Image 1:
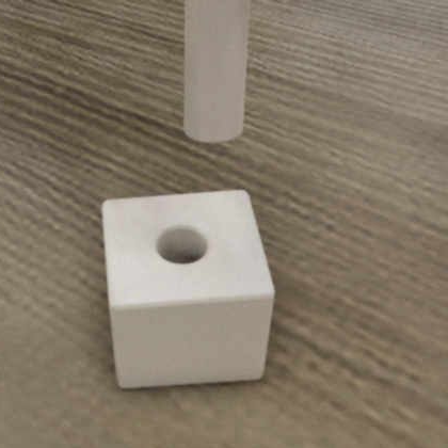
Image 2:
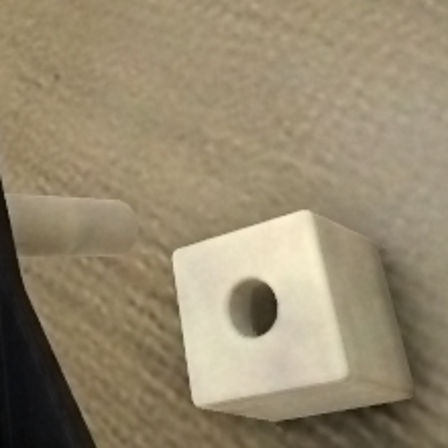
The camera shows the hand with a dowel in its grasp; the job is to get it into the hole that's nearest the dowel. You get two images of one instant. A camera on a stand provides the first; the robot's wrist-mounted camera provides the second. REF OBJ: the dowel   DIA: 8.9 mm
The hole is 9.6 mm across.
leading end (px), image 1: (213,131)
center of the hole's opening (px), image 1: (181,242)
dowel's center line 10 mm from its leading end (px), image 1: (215,70)
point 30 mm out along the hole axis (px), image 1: (182,118)
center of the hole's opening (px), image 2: (250,307)
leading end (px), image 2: (116,227)
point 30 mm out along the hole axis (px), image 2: (153,276)
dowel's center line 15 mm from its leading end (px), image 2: (59,226)
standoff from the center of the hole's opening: 33 mm
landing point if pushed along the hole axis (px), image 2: (224,266)
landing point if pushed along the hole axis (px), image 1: (207,272)
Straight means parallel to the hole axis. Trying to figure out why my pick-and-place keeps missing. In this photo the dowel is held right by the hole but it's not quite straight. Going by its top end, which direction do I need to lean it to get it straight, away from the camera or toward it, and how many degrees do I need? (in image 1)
Toward the camera, 11°
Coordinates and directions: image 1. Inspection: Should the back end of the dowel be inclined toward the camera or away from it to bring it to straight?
The back end should be inclined 11° toward the camera.
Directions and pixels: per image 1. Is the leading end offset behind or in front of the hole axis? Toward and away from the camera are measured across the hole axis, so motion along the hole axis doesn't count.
in front
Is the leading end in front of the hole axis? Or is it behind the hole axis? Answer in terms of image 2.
behind
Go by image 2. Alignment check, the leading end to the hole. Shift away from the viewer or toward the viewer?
toward
